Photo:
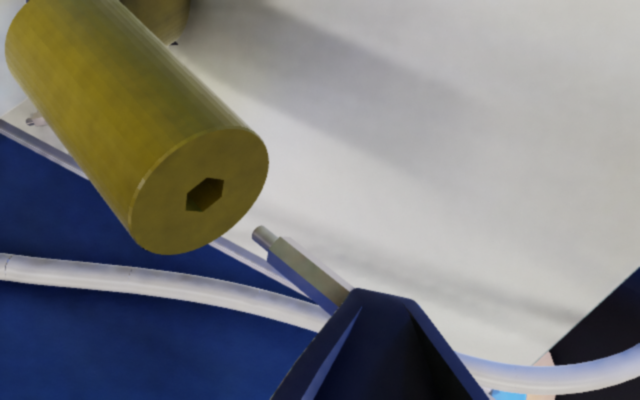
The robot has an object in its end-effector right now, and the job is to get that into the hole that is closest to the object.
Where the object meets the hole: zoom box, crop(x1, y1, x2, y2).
crop(120, 80, 390, 350)
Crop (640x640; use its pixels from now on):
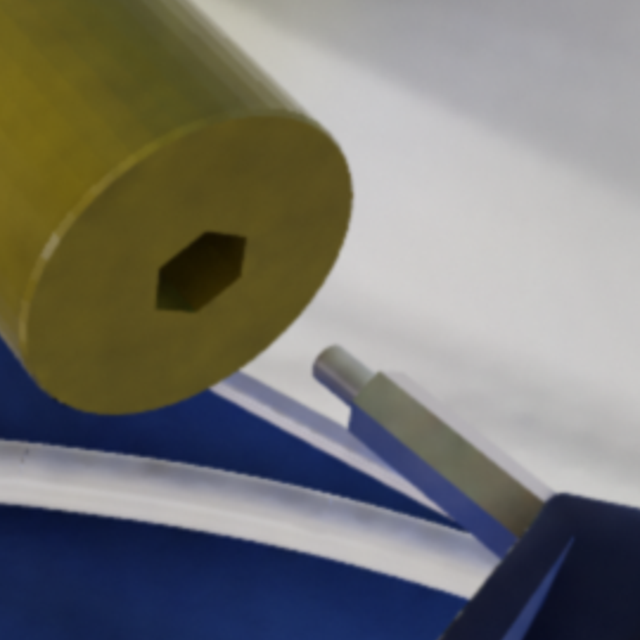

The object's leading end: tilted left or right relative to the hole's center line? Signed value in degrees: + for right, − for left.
-7
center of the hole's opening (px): (201, 272)
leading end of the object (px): (325, 360)
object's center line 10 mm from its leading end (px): (424, 441)
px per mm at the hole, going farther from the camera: 7.8
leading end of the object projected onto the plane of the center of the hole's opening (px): (215, 239)
